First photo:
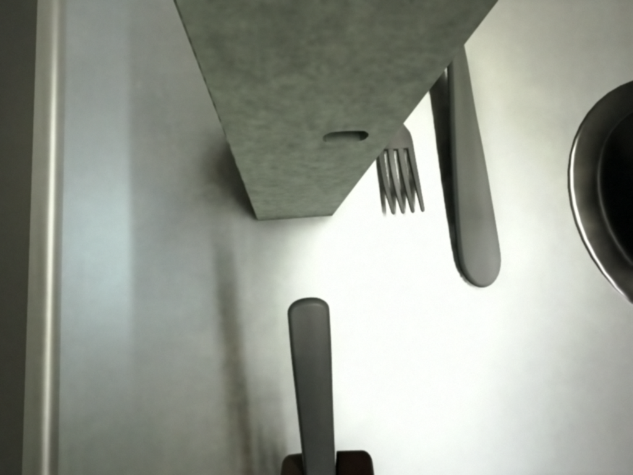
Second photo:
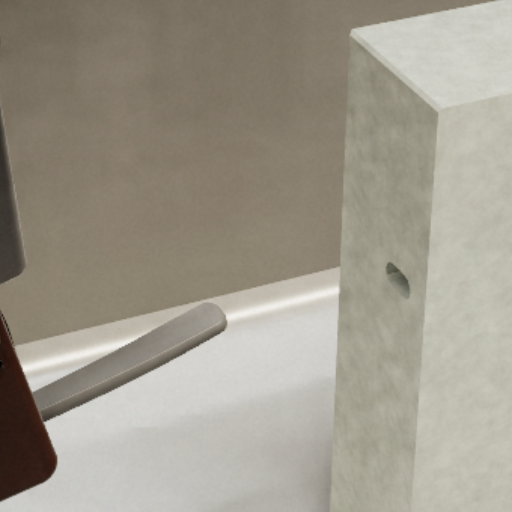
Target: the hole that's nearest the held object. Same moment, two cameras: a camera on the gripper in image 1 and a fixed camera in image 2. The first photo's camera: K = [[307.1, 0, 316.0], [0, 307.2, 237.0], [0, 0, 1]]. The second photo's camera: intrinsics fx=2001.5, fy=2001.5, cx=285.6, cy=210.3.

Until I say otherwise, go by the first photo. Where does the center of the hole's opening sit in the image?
x=345, y=136

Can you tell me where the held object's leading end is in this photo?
x=307, y=298

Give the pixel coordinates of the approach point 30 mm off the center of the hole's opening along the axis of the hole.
x=366, y=319

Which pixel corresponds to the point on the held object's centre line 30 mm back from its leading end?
x=318, y=454

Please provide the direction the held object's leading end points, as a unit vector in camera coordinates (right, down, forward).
[-0.06, -0.98, -0.17]

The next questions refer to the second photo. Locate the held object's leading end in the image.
x=223, y=311

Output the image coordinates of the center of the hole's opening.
x=398, y=280

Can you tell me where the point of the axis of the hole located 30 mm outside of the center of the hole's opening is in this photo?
x=223, y=324

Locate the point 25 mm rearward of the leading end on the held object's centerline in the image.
x=81, y=388

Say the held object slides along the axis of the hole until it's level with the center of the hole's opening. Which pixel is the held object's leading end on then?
x=371, y=274

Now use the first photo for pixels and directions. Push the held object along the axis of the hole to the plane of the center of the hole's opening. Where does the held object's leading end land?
x=294, y=149

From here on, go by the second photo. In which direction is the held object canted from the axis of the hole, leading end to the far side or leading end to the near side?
Near side

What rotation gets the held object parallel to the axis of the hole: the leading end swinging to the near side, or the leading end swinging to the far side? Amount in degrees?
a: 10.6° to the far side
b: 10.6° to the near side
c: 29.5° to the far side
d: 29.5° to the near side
a

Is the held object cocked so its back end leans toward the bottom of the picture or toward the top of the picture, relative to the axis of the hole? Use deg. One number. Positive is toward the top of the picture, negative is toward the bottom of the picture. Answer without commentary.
-14.2

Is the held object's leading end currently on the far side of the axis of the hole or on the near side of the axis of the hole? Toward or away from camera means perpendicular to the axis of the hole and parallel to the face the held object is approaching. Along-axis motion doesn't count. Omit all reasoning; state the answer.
Far side

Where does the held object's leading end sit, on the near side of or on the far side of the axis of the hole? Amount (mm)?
Far side, 9.2 mm
